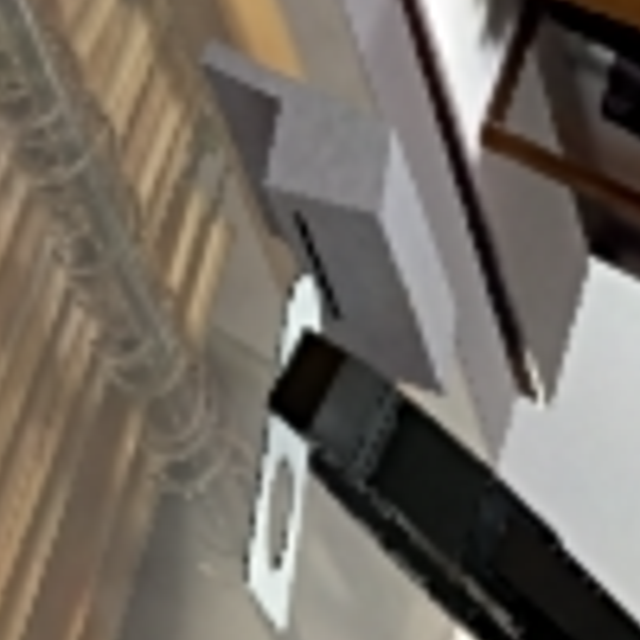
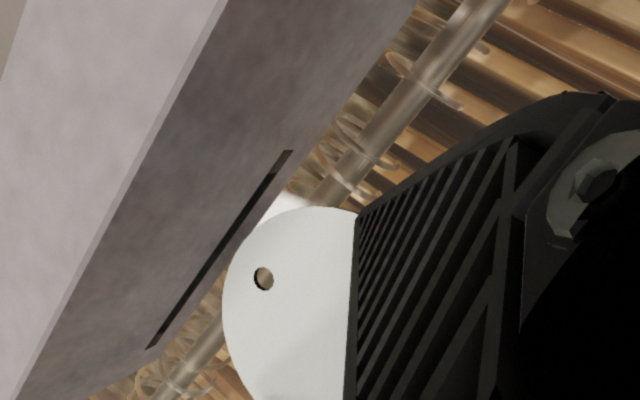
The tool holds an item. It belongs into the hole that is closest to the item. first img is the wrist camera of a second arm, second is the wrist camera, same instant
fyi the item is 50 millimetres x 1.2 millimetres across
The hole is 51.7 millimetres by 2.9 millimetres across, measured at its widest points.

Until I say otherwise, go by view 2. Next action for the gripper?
Tilt the item's tail end 6° to the left and 4° further from the camera, pivoting on its leading end. Roll it 2° anticlockwise, as seen from its tail end. Move the item 5.6 mm to the left. Then slide it straight in.
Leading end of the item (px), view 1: (310, 279)
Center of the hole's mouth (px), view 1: (318, 267)
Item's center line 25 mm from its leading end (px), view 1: (298, 364)
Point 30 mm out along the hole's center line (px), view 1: (301, 364)
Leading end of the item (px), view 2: (236, 253)
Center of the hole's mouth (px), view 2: (210, 262)
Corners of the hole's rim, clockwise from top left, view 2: (268, 173), (276, 173), (164, 331), (155, 335)
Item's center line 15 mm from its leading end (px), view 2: (286, 297)
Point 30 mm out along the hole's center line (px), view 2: (302, 370)
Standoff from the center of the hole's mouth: 2.4 mm
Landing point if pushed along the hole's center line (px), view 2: (229, 245)
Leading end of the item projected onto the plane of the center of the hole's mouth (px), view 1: (312, 272)
